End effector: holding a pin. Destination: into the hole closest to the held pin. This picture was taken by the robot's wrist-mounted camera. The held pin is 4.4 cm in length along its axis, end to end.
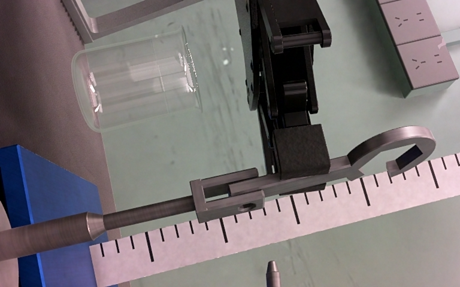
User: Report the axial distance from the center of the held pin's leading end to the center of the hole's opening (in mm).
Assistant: 22.3
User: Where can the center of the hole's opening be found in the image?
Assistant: (247, 207)
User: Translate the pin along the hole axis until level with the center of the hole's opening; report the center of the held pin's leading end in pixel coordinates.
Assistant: (256, 204)
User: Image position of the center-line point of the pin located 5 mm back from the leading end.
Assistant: (273, 275)
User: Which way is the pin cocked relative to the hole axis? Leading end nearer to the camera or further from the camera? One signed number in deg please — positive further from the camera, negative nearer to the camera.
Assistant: -1
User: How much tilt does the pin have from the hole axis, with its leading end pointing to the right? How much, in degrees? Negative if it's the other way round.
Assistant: 10
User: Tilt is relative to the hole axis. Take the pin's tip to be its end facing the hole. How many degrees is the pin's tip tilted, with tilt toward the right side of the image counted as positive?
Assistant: 10°
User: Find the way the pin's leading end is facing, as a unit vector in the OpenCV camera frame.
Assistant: [-0.04, -0.89, 0.46]
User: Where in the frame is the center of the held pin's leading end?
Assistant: (271, 261)
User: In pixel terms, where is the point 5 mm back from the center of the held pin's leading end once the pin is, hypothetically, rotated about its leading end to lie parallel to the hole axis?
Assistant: (275, 275)
